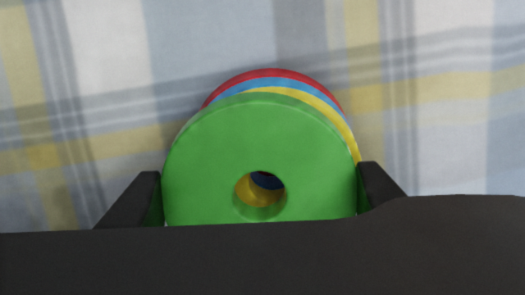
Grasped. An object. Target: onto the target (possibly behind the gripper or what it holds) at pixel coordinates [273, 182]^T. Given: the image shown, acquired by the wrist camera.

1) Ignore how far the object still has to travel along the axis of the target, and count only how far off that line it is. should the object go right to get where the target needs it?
yes

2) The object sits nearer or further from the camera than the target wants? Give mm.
Nearer, 3 mm.

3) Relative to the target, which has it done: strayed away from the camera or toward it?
toward

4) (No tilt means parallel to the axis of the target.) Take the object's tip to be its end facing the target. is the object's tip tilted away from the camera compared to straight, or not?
yes

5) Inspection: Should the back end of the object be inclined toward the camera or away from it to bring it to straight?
The back end should be inclined 3° away from the camera.

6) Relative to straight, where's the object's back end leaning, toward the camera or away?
It's leaning toward the camera.
